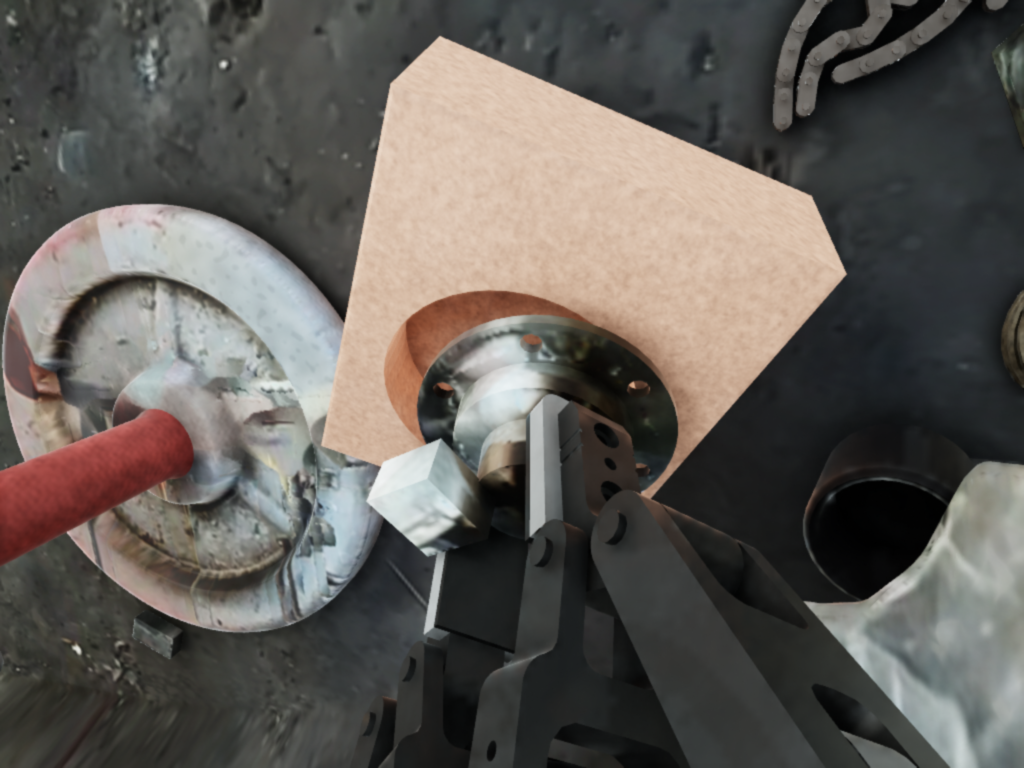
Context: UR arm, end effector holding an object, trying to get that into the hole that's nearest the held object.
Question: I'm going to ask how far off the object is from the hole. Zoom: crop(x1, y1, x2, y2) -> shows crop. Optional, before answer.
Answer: crop(200, 120, 740, 660)
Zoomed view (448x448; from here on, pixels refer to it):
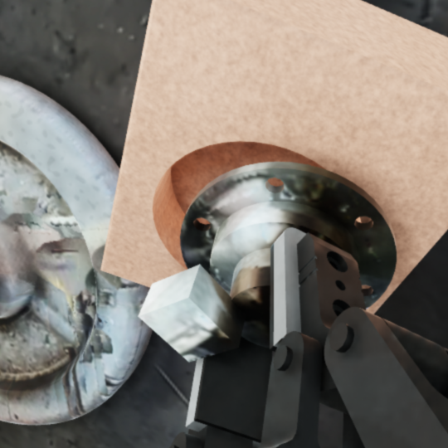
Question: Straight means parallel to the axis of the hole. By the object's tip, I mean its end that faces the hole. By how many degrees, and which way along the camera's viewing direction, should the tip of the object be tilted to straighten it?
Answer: 2° toward the camera
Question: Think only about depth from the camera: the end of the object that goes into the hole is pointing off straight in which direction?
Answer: Away from the camera
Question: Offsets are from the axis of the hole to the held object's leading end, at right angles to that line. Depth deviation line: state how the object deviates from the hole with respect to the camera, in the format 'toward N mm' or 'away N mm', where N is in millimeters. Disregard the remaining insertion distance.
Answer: toward 4.6 mm
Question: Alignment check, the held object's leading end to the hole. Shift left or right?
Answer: Left
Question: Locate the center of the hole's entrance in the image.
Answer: [254, 230]
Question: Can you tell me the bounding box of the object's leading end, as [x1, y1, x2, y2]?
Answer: [183, 160, 395, 318]
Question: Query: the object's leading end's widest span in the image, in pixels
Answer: 214 px
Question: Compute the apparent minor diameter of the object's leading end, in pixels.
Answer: 156 px
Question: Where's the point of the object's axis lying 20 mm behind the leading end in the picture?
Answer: [279, 294]
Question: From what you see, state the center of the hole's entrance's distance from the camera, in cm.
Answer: 18.0 cm
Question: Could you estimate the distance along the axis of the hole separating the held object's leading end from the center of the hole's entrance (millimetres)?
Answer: 10.3 mm
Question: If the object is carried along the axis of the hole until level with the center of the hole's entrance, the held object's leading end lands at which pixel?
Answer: [290, 228]
